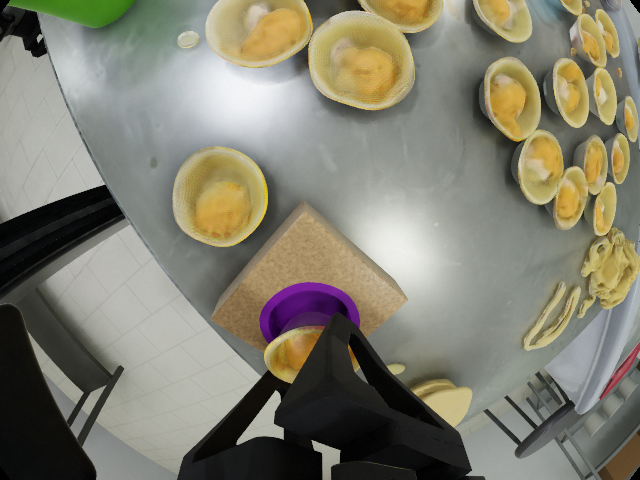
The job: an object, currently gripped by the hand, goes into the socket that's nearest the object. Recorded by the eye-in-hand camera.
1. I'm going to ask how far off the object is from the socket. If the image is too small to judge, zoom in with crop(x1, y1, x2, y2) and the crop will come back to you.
crop(240, 240, 390, 390)
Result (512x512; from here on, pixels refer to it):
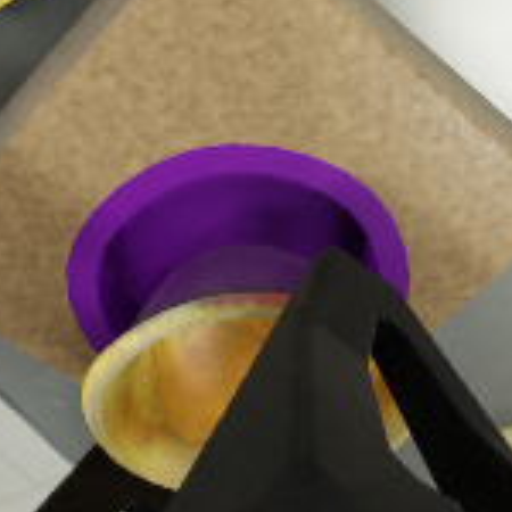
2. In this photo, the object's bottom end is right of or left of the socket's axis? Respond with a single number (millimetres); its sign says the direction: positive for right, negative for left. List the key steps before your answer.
Leading end at (245, 309), socket at (240, 294)
Gap along the axis ≈ 2.8 mm
Pushed straight in, it lands at (244, 299)
Its miss has a component of 3.8 px right
Scale that way ≈ 5.79 px/mm
Offset = 3.8 / 5.79 = 0.7 mm
Final answer: 0.7
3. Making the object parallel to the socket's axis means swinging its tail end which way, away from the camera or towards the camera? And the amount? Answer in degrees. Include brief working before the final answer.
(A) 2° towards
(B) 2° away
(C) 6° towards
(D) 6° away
If it were straight, the object would be seen about 39° from end-on
It's seen about 45° from end-on
Its tail end leans 45 - 39 = 6° away from the camera, so its leading end points towards the camera
Final answer: C
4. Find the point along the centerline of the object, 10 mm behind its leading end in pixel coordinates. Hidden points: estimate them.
(249, 351)
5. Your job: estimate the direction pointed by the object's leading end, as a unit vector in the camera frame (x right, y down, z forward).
[-0.09, -0.43, 0.90]
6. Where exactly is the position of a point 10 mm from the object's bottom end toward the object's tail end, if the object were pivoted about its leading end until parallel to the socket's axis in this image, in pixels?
(249, 347)
